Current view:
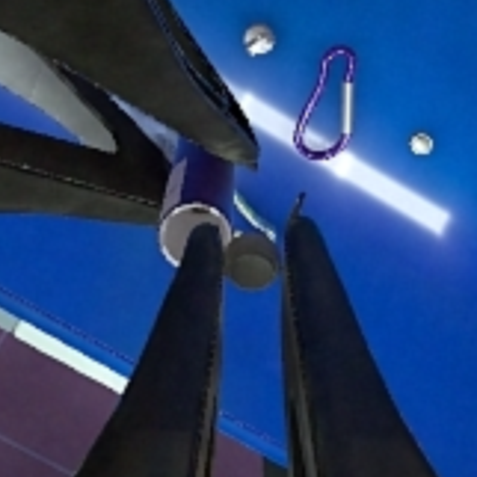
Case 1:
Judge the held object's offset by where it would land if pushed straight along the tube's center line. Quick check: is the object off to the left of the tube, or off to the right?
It's off to the right.
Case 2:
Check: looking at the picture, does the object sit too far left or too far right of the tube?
Too far right
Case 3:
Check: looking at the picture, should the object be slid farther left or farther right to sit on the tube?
Farther left
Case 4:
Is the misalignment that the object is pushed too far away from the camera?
No
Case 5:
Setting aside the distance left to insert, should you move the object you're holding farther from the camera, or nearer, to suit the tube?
Farther
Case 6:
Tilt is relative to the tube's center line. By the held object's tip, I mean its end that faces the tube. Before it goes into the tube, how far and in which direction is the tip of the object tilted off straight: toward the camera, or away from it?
9° toward the camera
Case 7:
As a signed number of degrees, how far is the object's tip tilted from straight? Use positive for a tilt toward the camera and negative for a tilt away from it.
+9°
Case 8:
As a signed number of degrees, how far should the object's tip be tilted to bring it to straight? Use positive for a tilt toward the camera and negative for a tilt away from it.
-9°
